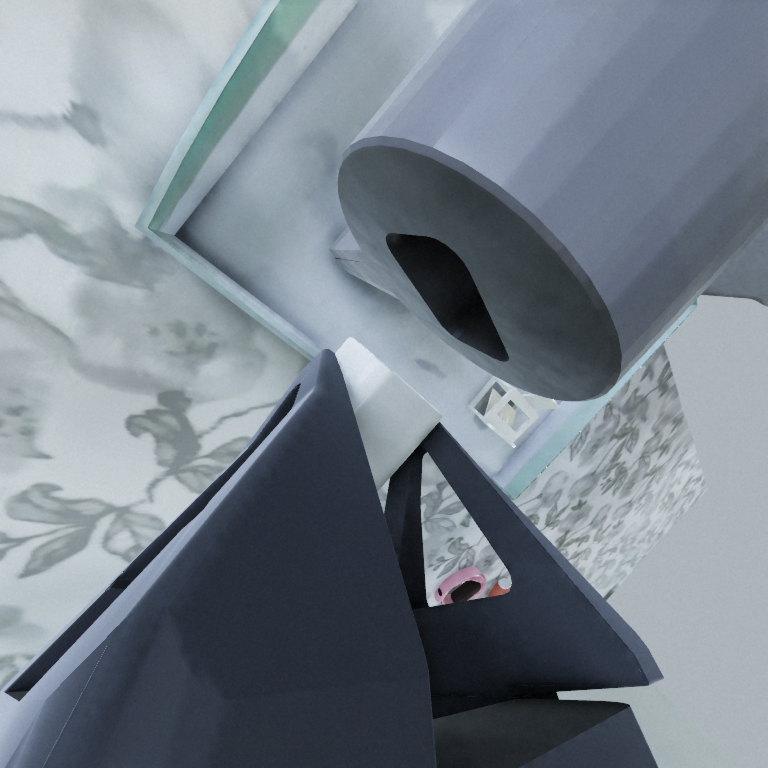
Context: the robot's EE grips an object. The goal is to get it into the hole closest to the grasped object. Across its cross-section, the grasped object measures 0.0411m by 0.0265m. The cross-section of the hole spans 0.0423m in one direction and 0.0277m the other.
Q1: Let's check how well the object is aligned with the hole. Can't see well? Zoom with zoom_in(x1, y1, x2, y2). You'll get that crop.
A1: zoom_in(270, 130, 570, 430)
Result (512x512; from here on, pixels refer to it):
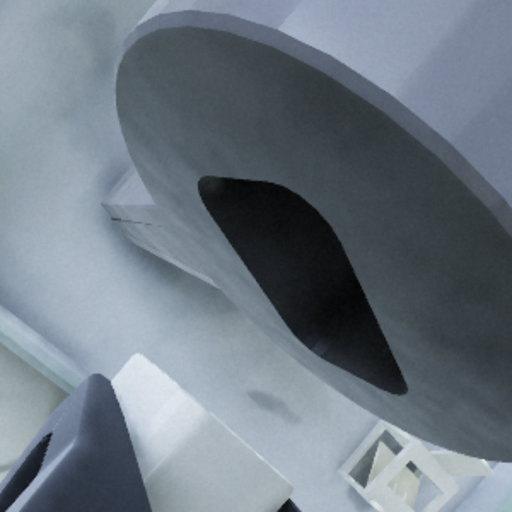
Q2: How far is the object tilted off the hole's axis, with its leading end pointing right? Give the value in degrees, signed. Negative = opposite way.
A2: -1
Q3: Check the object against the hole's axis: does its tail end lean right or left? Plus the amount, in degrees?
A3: 1° right
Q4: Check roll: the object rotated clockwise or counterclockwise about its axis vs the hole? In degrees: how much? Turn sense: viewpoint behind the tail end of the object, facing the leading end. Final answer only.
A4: 3° counterclockwise
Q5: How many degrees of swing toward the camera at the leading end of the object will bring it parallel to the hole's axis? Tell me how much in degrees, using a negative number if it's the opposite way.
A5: 0
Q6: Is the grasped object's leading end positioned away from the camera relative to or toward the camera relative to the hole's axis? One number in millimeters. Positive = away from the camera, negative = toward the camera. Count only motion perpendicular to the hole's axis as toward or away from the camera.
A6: 23
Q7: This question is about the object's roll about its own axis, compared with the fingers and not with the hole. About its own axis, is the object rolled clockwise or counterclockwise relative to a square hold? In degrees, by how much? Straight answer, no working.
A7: 9° clockwise
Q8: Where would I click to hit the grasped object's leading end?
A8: (220, 422)
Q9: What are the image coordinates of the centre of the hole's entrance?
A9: (306, 297)
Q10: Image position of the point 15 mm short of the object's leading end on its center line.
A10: (172, 477)
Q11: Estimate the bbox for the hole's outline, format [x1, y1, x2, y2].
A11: [197, 176, 406, 394]
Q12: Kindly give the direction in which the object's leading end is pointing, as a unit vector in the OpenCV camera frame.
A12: [0.65, -0.76, -0.04]
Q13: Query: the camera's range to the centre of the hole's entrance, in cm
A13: 7.2 cm
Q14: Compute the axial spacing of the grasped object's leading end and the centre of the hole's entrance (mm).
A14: 23
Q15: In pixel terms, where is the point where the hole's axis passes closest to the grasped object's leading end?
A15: (207, 409)
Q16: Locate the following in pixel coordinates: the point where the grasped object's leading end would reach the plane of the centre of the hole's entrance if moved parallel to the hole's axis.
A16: (294, 338)
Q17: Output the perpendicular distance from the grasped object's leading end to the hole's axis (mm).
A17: 23
